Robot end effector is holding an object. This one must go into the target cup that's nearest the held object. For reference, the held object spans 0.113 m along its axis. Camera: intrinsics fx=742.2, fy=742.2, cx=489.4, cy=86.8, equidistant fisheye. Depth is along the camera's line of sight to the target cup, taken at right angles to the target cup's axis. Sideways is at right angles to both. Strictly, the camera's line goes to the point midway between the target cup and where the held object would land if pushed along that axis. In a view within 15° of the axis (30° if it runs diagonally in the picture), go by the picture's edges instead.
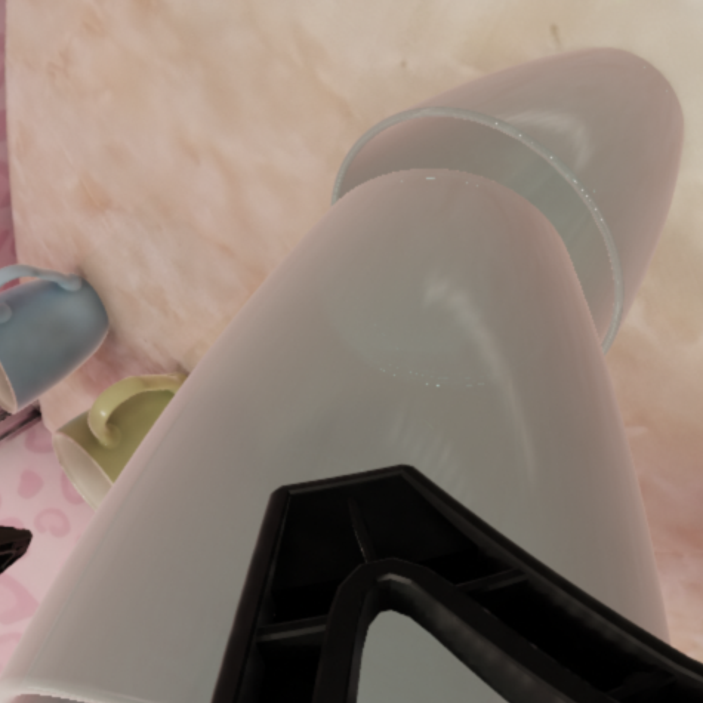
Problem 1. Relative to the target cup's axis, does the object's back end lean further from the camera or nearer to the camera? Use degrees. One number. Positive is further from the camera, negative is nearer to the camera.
-12
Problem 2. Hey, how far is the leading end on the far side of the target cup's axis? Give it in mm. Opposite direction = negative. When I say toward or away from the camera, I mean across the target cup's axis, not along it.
-6.9
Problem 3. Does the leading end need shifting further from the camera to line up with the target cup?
yes
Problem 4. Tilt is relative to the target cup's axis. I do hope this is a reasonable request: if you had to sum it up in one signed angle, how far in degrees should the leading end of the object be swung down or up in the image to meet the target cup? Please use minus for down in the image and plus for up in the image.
-20°
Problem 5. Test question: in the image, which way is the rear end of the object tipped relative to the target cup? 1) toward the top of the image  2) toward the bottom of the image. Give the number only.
2
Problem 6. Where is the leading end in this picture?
(439,283)
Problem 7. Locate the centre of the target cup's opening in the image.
(461,267)
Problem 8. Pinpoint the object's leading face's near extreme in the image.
(520,192)
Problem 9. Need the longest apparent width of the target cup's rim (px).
312 px
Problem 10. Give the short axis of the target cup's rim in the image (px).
237 px
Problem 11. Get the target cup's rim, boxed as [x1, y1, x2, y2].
[334, 116, 612, 394]
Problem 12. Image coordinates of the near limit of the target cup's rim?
(559,172)
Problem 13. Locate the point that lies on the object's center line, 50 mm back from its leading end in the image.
(404,459)
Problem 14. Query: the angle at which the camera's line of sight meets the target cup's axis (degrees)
42 degrees
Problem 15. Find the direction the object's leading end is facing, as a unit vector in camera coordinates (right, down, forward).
[0.06, -0.36, 0.93]
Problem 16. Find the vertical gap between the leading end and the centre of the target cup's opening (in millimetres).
16.6 mm
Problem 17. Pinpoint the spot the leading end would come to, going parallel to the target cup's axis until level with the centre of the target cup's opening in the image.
(475,249)
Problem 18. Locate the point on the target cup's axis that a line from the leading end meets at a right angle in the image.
(426,301)
